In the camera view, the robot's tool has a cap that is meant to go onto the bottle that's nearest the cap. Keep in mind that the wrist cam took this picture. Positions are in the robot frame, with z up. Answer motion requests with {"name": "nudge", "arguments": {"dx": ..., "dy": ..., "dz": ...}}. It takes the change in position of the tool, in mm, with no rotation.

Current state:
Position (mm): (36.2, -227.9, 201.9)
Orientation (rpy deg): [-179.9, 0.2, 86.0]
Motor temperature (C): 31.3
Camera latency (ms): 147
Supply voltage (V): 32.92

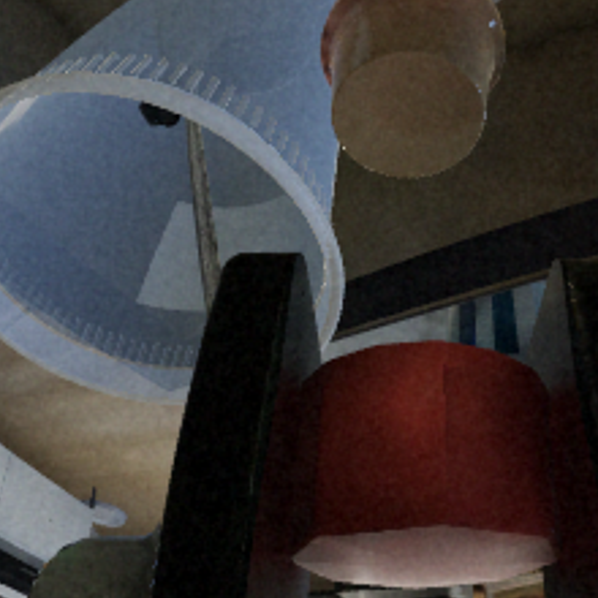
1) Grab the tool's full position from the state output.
(36.2, -227.9, 201.9)

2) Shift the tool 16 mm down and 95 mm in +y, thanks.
{"name": "nudge", "arguments": {"dx": 0.0, "dy": 95.0, "dz": -16.0}}
